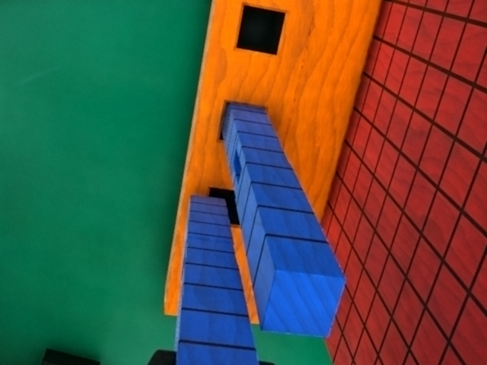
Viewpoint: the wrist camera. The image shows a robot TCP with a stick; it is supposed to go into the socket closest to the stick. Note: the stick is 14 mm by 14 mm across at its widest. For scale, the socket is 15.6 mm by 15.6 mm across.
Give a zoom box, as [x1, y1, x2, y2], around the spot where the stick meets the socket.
[120, 140, 310, 330]
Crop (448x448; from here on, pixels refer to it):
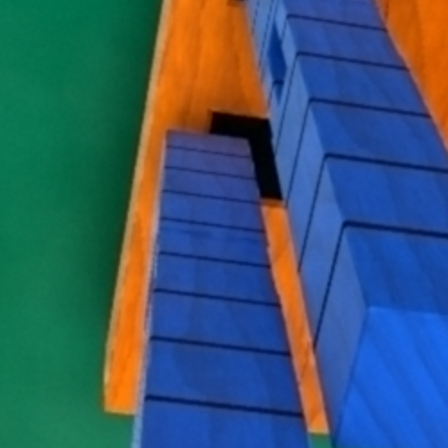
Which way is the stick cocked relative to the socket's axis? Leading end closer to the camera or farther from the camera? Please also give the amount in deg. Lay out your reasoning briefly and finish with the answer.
If it were straight, the stick would be seen about 26° from end-on
It's seen about 14° from end-on
Its rear end leans 26 - 14 = 12° closer to the camera, so its leading end points farther from the camera
Answer: Farther, 12°
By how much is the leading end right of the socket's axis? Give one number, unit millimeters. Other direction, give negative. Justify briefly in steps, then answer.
Leading end at (201, 173), socket at (249, 159)
Gap along the axis ≈ 4.4 mm
Pushed straight in, it lands at (200, 162)
Its miss has a component of 48.8 px left
Scale that way ≈ 5.76 px/mm
Offset = 48.8 / 5.76 = 8.5 mm
Answer: -8.5
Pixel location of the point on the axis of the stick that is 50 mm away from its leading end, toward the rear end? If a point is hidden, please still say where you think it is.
(205, 262)
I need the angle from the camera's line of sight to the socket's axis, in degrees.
26°
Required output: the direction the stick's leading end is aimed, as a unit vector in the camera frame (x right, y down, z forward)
[-0.08, -0.18, 0.98]
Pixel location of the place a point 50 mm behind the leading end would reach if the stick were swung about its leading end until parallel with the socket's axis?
(213, 336)
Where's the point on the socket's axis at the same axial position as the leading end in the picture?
(251, 170)
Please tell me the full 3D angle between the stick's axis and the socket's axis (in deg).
13°
